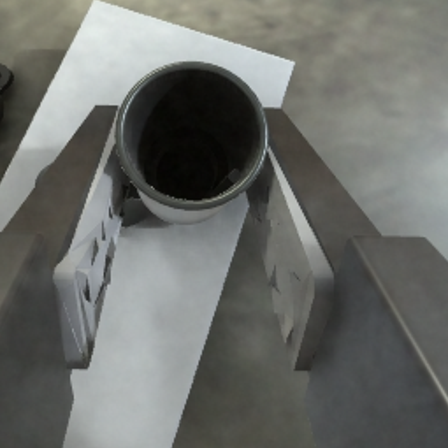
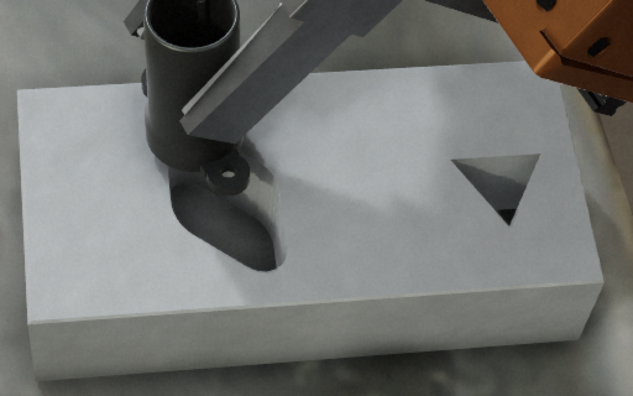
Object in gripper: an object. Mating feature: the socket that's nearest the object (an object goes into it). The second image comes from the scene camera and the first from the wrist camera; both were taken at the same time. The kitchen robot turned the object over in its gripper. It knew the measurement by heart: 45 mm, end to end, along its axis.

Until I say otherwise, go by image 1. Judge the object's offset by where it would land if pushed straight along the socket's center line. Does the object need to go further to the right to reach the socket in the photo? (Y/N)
N
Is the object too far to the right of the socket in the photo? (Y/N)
Y
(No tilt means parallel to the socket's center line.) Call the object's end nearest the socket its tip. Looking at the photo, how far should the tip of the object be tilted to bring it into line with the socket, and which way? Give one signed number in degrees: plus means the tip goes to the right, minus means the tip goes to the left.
4°
